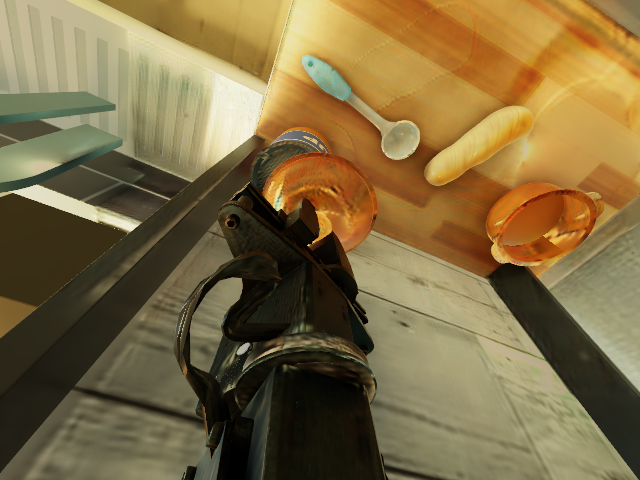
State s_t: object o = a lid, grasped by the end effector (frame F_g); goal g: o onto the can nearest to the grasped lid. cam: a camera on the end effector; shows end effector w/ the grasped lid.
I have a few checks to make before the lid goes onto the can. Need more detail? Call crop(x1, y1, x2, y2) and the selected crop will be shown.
crop(160, 50, 400, 290)
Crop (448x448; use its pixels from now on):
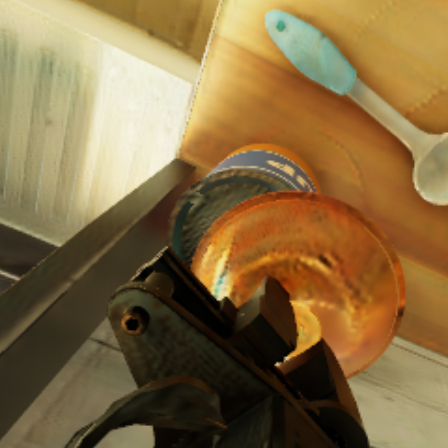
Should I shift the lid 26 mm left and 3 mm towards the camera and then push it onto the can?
Yes. It's already straight, so go ahead.
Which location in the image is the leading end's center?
[295, 301]
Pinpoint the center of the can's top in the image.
[244, 252]
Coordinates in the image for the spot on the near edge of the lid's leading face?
[329, 196]
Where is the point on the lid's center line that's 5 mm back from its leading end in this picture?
[294, 306]
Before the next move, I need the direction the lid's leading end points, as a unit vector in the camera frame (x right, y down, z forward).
[0.08, -0.54, 0.84]
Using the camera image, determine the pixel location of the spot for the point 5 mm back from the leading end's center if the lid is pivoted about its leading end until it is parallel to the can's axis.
[295, 306]
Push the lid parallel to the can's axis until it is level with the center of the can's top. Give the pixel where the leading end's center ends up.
[299, 276]
